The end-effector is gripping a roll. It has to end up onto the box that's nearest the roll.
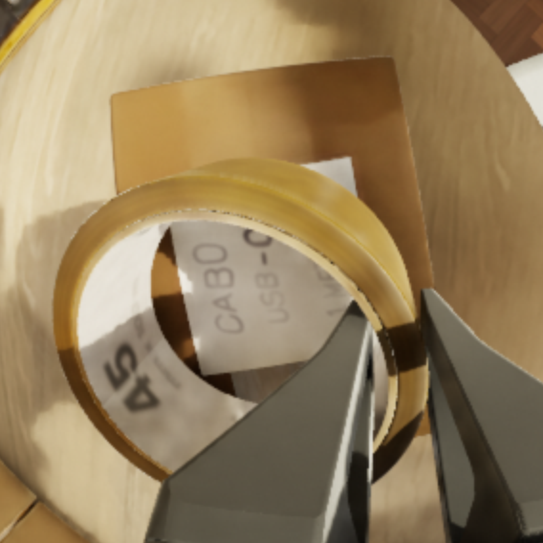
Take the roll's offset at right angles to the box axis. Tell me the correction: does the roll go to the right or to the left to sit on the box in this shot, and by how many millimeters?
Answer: To the right, 3.5 millimeters

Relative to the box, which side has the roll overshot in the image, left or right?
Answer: Left

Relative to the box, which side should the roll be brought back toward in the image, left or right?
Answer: Right

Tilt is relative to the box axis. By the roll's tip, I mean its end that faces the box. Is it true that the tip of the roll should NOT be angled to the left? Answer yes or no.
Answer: no

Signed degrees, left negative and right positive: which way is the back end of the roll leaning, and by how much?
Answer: -7°

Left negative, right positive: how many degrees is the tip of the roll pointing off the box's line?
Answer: 7°

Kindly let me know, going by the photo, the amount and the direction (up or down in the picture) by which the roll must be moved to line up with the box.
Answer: Up, 6.5 mm

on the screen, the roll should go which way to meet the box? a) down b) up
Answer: b

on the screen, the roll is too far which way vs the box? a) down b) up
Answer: a

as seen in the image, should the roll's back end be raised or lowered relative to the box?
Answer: it should be raised.
